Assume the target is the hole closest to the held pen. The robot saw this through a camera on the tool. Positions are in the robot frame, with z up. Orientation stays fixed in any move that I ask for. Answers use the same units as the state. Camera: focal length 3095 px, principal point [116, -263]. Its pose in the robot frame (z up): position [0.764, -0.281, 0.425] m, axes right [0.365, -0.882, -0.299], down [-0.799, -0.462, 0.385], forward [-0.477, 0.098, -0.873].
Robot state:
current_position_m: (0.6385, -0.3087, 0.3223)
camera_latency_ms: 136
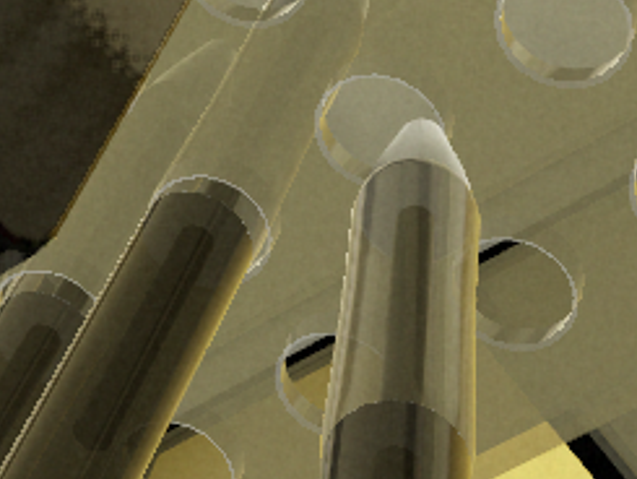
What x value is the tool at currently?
0.6385
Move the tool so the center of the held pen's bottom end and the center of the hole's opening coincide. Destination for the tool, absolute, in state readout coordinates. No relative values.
(0.6350, -0.3055, 0.3200)
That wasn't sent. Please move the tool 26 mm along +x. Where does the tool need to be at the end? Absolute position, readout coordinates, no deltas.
(0.6645, -0.3087, 0.3223)
